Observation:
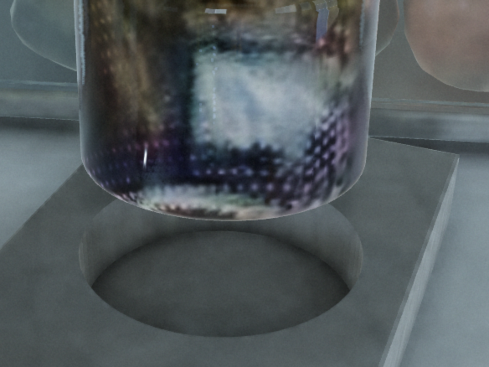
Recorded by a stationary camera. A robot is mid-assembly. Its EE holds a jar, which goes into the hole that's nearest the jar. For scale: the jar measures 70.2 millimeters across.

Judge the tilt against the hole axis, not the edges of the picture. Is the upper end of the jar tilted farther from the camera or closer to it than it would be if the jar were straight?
farther

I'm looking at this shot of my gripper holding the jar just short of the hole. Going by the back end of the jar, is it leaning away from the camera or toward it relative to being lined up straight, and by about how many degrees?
Away from the camera, 8°

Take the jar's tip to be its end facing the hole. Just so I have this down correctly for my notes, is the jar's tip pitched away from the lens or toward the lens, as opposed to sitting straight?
Toward

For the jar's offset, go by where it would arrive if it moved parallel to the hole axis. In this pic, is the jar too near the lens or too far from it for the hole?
Too far
